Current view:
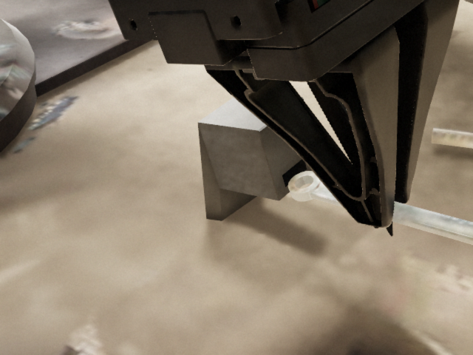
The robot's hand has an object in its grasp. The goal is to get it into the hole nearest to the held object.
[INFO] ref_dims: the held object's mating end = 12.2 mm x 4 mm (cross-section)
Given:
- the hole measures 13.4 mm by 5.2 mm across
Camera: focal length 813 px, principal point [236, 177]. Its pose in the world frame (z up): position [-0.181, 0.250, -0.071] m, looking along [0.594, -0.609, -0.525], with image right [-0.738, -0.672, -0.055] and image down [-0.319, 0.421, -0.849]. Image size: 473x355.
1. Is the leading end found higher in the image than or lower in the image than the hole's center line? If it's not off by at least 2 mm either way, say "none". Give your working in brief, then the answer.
Leading end at [292, 182], hole at [294, 172]
Gap along the axis ≈ 3.7 mm
Pushed straight in, it lands at [285, 181]
Its miss has a component of 10.4 px toward the bottom of the picture
Scale that way ≈ 2.66 px/mm
Offset = 10.4 / 2.66 = 3.9 mm
Final answer: Lower
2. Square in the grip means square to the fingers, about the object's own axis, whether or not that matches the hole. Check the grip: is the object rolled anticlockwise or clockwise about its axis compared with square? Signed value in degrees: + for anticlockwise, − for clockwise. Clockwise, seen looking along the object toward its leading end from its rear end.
+8
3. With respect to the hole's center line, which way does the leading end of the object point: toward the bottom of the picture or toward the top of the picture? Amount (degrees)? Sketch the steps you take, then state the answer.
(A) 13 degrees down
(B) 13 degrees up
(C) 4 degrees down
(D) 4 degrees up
Leading end at [292, 182]
50 mm back along its center line: [407, 214]
If it were straight, that would be at [408, 204]
The difference has a component of 9.5 px toward the bottom of the picture
At about 3.04 px/mm, that's 9.5 / 3.04 = 3.1 mm
Its rear end leans asin(3.1 / 50) = 4° that way, so its leading end points toward the top of the picture
Final answer: D
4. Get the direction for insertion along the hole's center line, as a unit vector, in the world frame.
[0.98, 0.00, -0.20]
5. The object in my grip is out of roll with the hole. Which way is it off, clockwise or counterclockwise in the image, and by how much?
Counterclockwise, by 9°.
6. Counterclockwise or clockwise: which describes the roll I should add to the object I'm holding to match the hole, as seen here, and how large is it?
Clockwise, 9°.
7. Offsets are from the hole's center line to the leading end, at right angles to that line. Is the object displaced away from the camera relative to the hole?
No
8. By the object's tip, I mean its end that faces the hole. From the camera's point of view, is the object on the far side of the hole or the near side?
The near side
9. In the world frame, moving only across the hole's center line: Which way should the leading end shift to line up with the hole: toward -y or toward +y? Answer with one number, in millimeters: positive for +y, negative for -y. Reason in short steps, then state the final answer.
Move toward the bottom of the picture ≈ -3.9 mm, along [-0.17, 0.53, -0.83]
Move away from the viewer ≈ 4.4 mm, along [-0.11, -0.85, -0.52]
y: -3.9 × 0.53 + 4.4 × -0.85 = -5.8 mm
Final answer: -5.8
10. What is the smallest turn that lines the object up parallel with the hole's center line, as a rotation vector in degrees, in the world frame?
[0, 3, 1]
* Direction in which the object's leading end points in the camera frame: [-0.71, -0.20, 0.68]
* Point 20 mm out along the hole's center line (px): [336, 179]
